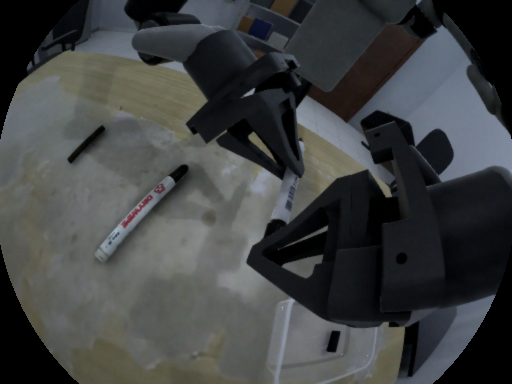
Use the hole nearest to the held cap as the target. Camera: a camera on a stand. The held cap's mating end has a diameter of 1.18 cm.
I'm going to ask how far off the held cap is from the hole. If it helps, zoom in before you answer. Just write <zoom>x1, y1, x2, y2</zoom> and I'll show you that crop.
<zoom>230, 150, 330, 250</zoom>
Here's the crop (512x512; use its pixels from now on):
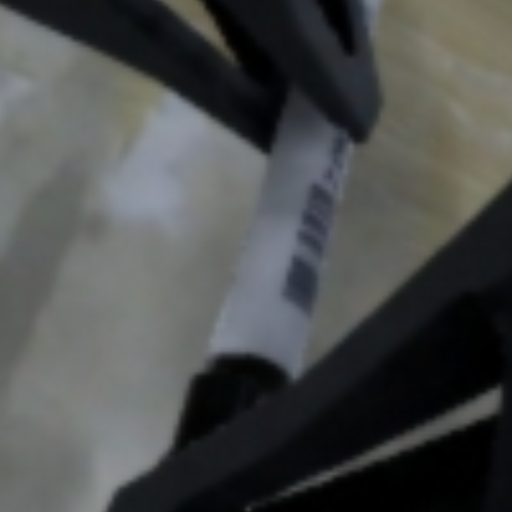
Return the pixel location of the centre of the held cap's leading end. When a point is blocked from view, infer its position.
(227, 389)
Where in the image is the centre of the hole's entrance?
(249, 377)
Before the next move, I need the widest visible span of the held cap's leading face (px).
78 px
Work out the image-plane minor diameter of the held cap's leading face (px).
39 px
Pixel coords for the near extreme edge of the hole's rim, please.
(255, 357)
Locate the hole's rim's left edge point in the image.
(210, 366)
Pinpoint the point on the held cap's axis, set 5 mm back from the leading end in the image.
(220, 418)
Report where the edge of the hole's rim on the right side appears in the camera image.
(287, 388)
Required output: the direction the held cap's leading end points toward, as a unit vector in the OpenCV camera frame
[0.27, -0.73, 0.63]
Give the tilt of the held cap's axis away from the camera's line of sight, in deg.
60°
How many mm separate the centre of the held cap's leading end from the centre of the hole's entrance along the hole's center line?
3.0 mm
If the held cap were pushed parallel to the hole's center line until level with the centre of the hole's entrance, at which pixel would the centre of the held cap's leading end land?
(232, 372)
